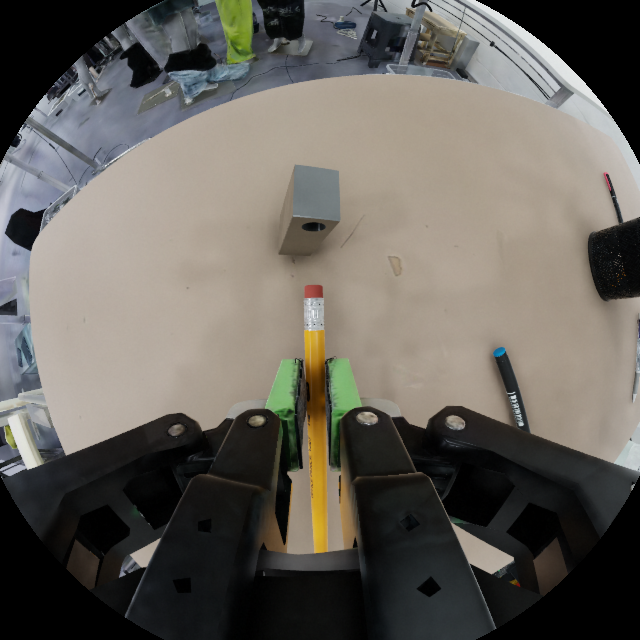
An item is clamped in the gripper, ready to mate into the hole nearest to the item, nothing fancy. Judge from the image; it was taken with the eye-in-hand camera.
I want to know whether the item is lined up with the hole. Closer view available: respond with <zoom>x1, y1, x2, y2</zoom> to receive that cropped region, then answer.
<zoom>220, 200, 410, 390</zoom>
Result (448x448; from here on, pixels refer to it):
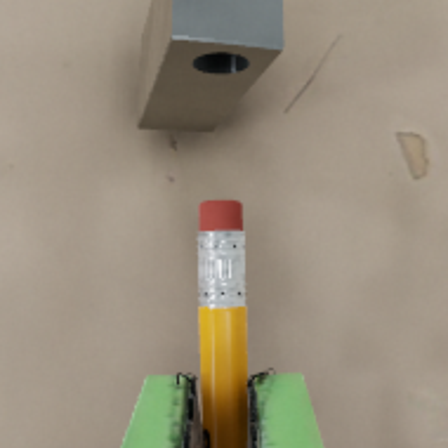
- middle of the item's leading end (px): [220, 201]
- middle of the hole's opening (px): [220, 63]
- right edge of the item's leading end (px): [242, 201]
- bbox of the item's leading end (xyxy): [198, 199, 242, 204]
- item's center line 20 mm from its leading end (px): [222, 326]
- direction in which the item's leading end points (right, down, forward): [-0.02, -1.00, -0.03]
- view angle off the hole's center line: 67 degrees
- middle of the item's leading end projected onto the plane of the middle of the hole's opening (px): [220, 56]
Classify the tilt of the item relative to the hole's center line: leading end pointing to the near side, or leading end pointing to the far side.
near side
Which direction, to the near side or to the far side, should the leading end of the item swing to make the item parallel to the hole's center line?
far side
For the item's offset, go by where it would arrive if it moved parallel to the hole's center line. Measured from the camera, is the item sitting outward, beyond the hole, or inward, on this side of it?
Inward
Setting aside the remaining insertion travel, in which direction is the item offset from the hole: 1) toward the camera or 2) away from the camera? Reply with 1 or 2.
1
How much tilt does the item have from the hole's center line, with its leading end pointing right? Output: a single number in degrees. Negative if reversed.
-1
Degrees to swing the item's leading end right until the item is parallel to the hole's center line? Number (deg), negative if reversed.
1
